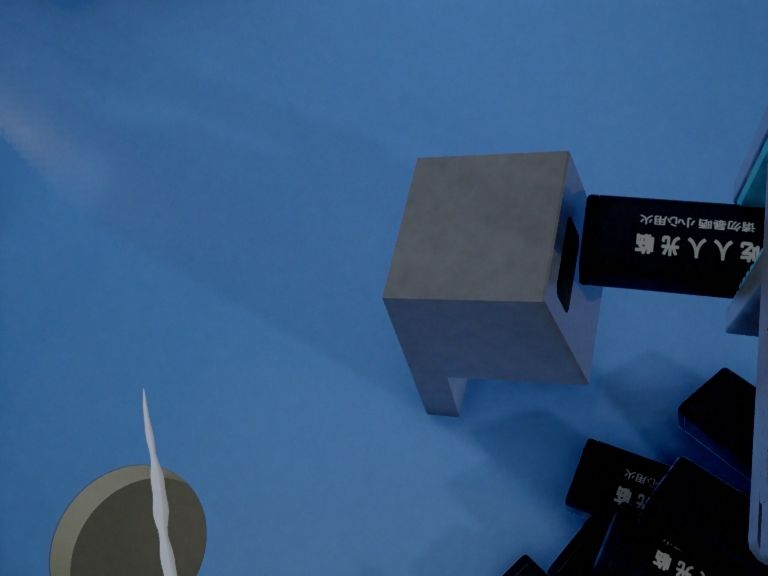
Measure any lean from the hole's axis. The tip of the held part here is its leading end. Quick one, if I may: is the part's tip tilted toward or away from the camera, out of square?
Toward
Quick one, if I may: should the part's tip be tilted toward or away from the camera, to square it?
Away
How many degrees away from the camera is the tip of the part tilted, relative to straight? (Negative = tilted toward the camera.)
-11.3°
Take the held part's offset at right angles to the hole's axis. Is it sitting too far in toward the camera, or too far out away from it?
Too far out away from it
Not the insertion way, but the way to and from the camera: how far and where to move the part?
1.8 mm closer to the camera
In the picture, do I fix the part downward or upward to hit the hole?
Fix it downward in the picture.
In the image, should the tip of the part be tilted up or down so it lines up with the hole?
down
